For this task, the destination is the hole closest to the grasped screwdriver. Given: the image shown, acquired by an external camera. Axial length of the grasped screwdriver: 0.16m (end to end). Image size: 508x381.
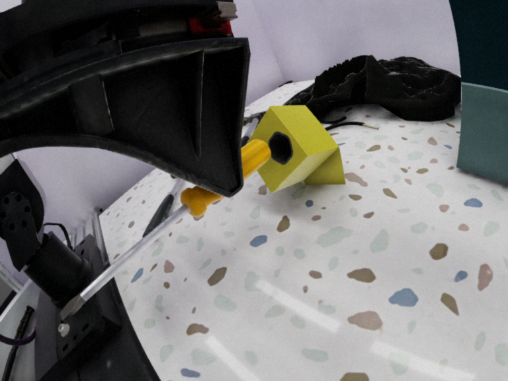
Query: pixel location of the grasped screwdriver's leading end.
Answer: [262, 149]
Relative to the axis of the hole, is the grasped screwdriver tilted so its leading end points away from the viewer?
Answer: Yes
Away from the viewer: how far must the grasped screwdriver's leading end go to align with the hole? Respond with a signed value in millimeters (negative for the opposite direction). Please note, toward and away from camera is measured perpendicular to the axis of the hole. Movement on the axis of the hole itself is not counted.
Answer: -0.5
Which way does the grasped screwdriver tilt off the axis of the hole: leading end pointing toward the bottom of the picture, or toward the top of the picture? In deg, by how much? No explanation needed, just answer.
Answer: 18° up
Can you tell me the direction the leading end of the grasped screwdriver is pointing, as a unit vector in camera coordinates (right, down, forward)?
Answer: [0.61, -0.56, 0.55]
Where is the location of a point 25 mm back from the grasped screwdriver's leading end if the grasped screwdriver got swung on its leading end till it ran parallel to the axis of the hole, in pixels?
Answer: [233, 156]
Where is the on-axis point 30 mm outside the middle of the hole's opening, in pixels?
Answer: [249, 155]
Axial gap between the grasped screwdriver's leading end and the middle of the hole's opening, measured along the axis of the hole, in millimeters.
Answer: 17.7 mm
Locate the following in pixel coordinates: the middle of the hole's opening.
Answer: [280, 148]
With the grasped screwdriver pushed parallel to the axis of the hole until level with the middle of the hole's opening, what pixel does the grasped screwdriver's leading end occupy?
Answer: [279, 145]
